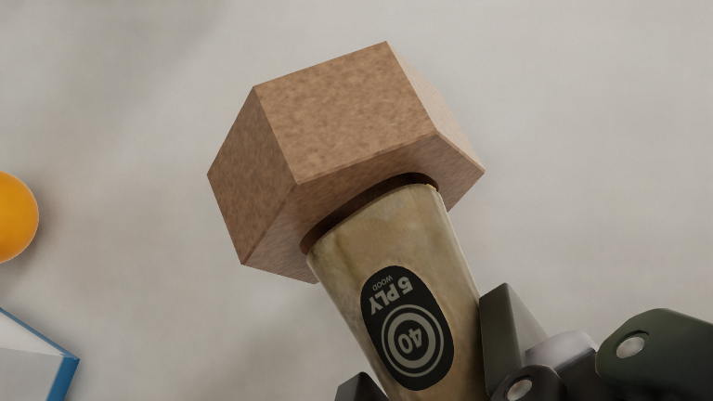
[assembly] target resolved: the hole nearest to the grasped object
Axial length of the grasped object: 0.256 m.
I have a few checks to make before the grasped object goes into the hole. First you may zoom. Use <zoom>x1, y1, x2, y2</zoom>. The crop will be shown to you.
<zoom>120, 1, 520, 401</zoom>
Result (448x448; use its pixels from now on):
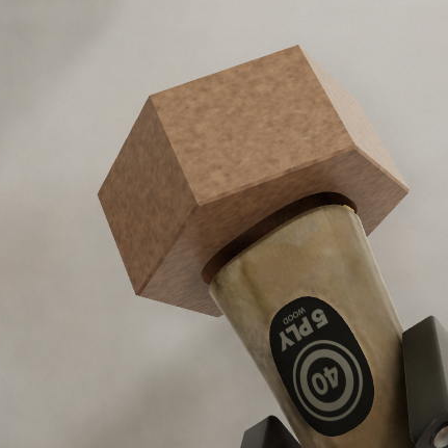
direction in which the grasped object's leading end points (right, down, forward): [-0.40, -0.82, 0.41]

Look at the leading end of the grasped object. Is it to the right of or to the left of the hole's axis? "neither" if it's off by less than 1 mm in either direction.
neither
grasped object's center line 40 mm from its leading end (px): [367, 426]
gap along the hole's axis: 3.0 mm

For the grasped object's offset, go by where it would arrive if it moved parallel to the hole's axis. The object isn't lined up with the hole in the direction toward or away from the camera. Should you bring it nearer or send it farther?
Farther
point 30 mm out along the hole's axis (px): [338, 368]
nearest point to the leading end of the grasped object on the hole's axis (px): [283, 254]
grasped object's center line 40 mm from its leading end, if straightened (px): [366, 425]
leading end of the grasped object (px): [280, 249]
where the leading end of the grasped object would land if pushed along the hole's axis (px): [275, 237]

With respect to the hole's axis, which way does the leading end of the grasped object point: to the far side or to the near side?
near side
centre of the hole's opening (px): [278, 243]
